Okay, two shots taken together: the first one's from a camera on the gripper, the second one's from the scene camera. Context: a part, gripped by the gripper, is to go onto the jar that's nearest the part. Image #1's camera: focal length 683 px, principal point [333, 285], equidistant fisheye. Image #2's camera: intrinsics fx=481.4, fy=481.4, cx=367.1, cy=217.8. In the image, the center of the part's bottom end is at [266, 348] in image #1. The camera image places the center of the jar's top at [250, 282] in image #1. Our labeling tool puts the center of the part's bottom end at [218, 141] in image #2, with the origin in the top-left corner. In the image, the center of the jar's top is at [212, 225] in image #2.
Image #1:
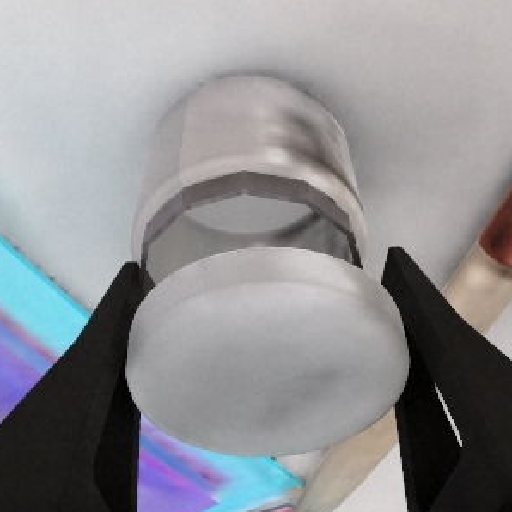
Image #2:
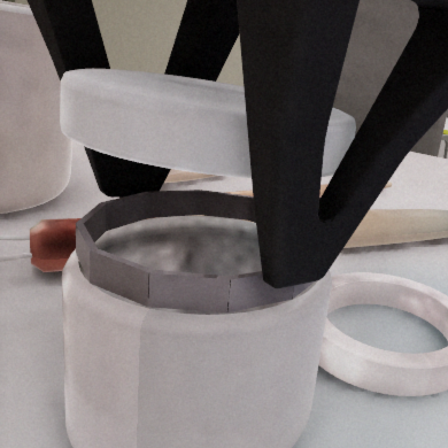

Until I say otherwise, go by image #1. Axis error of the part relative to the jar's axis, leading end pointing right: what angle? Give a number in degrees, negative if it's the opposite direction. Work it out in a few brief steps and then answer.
Leading end at [266, 348]
10 mm back along its center line: [268, 385]
If it were straight, that would be at [268, 384]
The difference has a component of 0.1 px right
At about 4.72 px/mm, that's 0.1 / 4.72 = 0.0 mm
Its back end leans asin(0.0 / 10) = 0° that way
Final answer: 0
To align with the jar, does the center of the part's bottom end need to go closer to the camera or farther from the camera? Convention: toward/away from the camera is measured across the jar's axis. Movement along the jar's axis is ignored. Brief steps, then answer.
Image #1: leading end at [266, 348], jar at [250, 282]
Image #2: leading end at [218, 141], jar at [212, 225]
Let g be the gap along the axis, d the offset away from image #1's camera, and s the offset to the right in image #1
s ≈ 3.1 mm
In image #1 it looks 14.8 mm out along the axis: 0.69 g + 0.72 d - 0.01 s = 14.8
In image #2 it looks -0.1 mm across the axis (right is positive): 0.79 d - 0.61 s = -0.1
Solving: g = 19.1 mm, d = 2.3 mm
Final answer: closer
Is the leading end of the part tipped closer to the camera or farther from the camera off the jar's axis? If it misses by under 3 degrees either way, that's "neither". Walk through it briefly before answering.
Leading end at [266, 348]
10 mm back along its center line: [268, 385]
If it were straight, that would be at [268, 384]
The difference has a component of 0.6 px farther from the camera
At about 2.86 px/mm, that's 0.6 / 2.86 = 0.2 mm
Its back end leans asin(0.2 / 10) = 1° that way, so its leading end points closer to the camera
Final answer: neither
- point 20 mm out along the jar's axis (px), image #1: [252, 346]
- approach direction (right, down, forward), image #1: [-0.11, -0.70, 0.71]
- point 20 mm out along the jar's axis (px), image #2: [218, 140]
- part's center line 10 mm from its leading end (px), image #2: [222, 96]
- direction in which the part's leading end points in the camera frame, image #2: [-0.18, 0.94, 0.29]
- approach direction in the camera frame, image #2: [-0.17, 0.93, 0.31]
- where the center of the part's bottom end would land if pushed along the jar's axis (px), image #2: [212, 219]
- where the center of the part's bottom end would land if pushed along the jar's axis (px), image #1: [263, 288]
